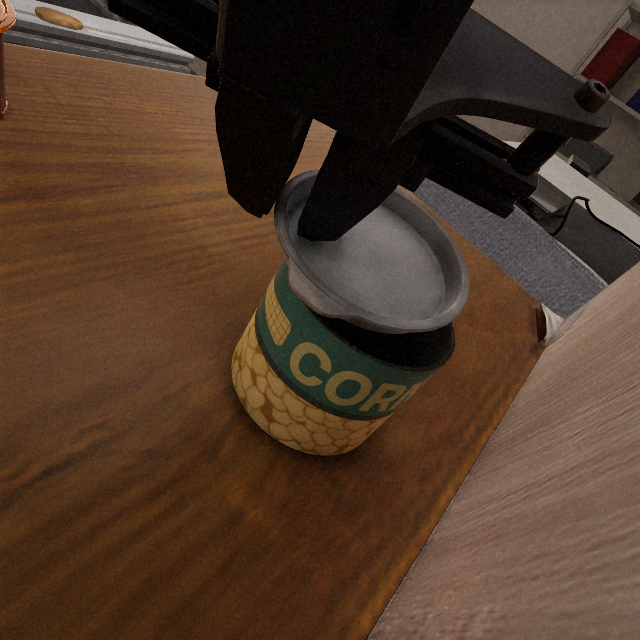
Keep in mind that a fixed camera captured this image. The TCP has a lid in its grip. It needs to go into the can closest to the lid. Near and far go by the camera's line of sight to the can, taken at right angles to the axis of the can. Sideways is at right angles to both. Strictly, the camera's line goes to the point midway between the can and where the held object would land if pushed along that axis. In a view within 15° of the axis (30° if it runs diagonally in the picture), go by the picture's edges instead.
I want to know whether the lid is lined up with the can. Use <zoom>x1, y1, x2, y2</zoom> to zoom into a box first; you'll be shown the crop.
<zoom>170, 80, 560, 470</zoom>
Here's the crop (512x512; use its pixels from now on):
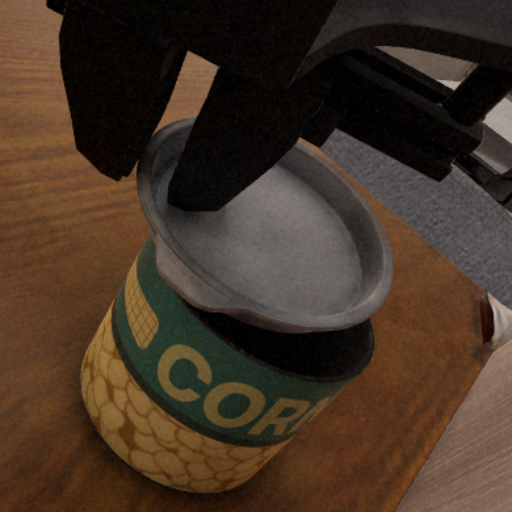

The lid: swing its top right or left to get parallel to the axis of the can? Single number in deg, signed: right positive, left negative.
0

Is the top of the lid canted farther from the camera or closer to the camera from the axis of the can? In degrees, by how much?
11° closer

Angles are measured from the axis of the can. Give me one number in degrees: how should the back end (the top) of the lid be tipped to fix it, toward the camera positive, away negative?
-11°

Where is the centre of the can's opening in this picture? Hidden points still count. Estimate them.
[269, 279]

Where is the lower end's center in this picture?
[257, 233]

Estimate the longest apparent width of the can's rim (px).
247

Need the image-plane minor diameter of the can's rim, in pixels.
126

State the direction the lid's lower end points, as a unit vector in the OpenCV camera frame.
[-0.37, 0.56, 0.74]

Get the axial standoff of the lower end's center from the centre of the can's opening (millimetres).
8.6

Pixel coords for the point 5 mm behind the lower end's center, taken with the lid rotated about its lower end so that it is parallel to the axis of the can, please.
[268, 218]

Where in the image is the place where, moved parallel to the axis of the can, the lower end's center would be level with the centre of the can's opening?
[240, 258]

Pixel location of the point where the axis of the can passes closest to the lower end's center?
[287, 254]
